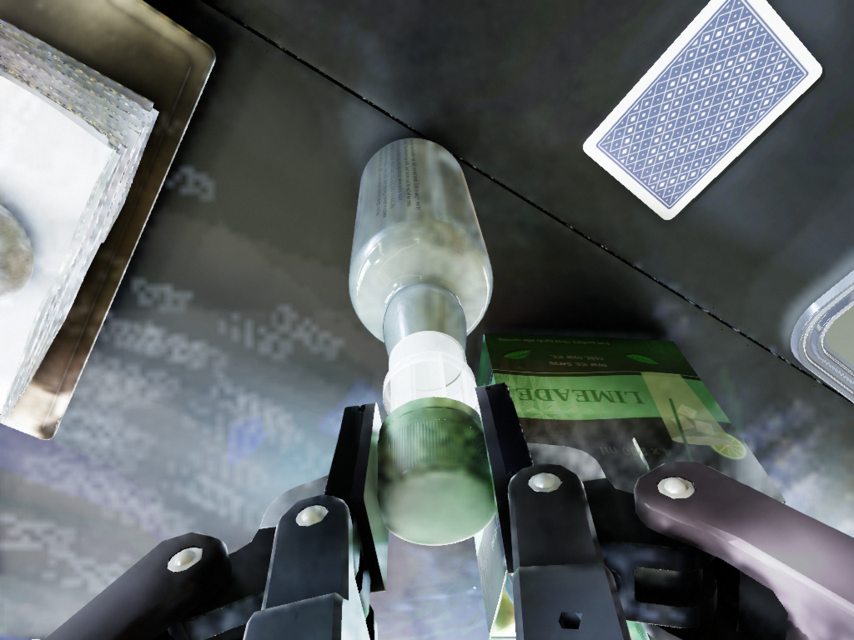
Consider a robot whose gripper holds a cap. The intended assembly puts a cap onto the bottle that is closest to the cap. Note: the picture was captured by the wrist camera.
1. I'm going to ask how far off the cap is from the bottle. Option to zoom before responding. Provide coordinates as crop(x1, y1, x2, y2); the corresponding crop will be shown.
crop(320, 340, 550, 570)
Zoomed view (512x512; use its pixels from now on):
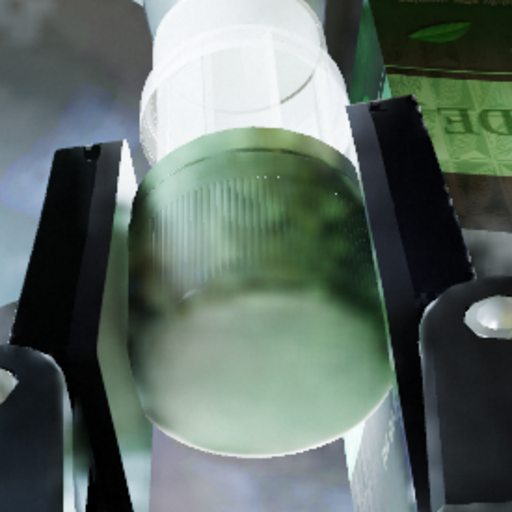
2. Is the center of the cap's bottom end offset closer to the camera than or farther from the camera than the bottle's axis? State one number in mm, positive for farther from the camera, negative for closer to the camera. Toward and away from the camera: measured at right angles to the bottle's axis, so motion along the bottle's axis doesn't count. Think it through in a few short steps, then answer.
Leading end at (251, 217), bottle at (251, 195)
Gap along the axis ≈ 5.0 mm
Pushed straight on, it lands at (248, 183)
Its miss has a component of 12.0 px closer to the camera
Scale that way ≈ 6.81 px/mm
Offset = 12.0 / 6.81 = 1.8 mm
=> -1.8
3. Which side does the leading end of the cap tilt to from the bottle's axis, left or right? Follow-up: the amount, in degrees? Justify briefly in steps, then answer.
Leading end at (251, 217)
20 mm back along its center line: (262, 376)
If it were straight, that would be at (264, 378)
The difference has a component of 1.6 px left
At about 11.12 px/mm, that's 1.6 / 11.12 = 0.1 mm
Its back end leans asin(0.1 / 20) = 0° that way
=> 0°
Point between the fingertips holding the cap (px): (249, 200)
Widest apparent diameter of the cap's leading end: 243 px
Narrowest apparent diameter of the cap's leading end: 175 px
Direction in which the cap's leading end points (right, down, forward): [-0.04, -0.54, 0.84]
